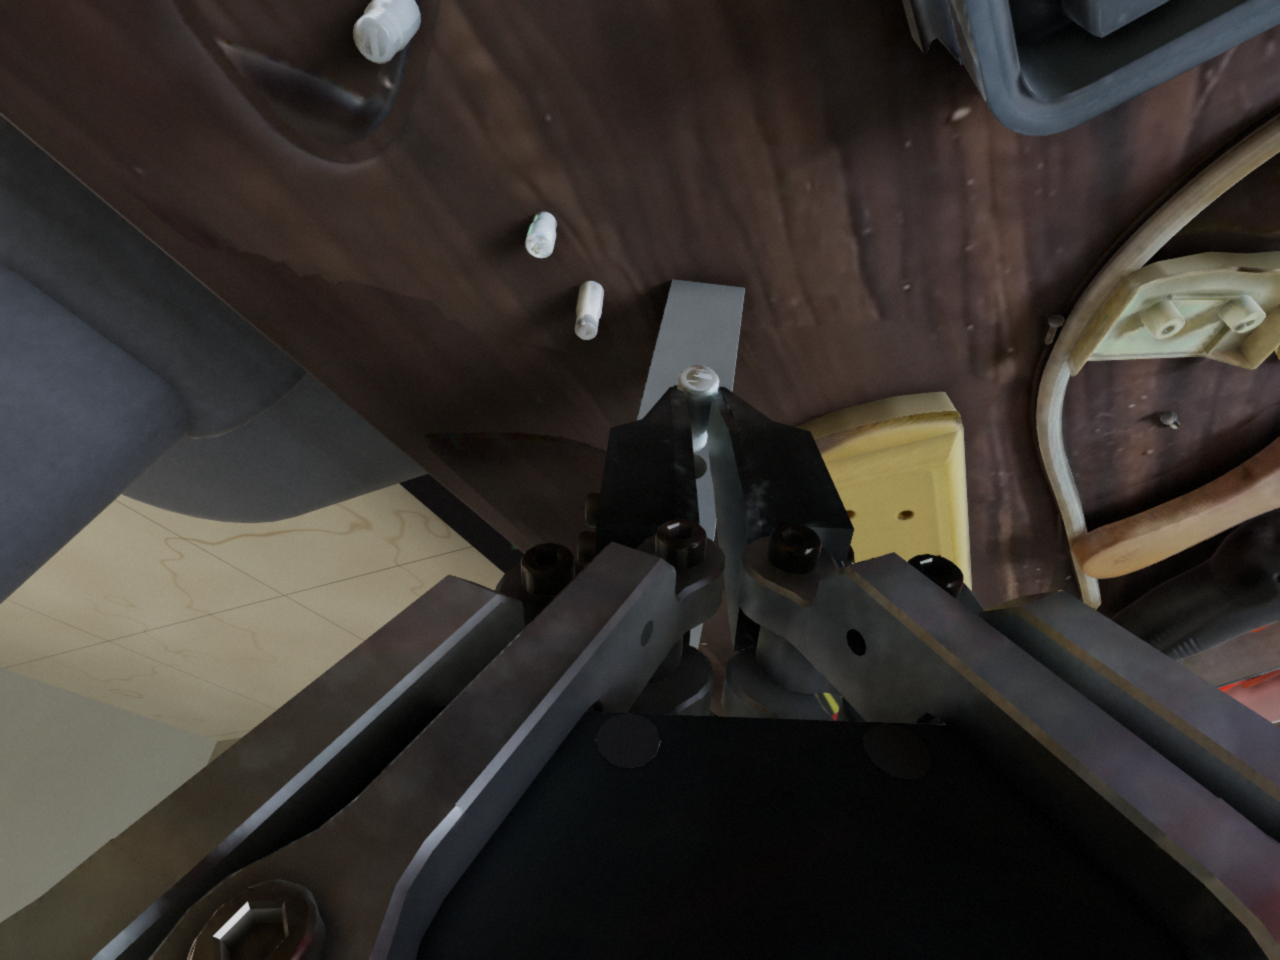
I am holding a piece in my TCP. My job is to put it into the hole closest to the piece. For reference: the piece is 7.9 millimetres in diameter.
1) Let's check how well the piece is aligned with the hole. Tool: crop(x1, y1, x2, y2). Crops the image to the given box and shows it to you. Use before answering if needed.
crop(560, 320, 850, 610)
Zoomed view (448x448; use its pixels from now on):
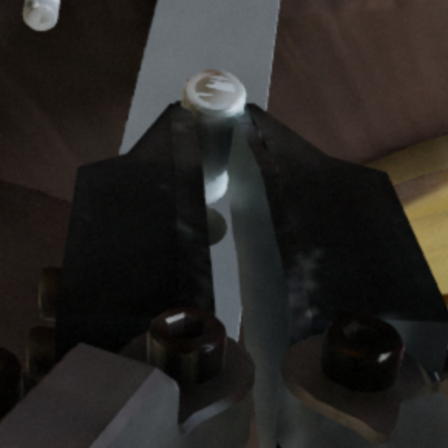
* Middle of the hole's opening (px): [199, 225]
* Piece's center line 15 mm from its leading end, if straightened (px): [211, 107]
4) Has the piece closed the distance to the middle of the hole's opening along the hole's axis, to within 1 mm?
No
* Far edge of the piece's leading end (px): [204, 168]
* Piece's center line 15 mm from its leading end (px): [211, 113]
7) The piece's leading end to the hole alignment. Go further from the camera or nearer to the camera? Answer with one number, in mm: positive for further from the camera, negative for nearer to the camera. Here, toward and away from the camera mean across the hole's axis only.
9.8
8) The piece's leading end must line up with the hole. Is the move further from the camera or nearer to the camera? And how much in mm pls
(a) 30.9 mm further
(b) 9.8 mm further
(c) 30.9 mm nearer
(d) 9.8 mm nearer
b
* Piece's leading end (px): [202, 187]
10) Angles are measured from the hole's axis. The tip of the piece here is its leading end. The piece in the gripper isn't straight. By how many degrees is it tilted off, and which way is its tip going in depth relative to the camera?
3.9°, tip away from the camera
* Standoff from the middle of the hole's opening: 19.7 mm
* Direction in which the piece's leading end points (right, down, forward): [-0.01, 0.58, 0.82]
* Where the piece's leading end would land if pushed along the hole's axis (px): [192, 273]
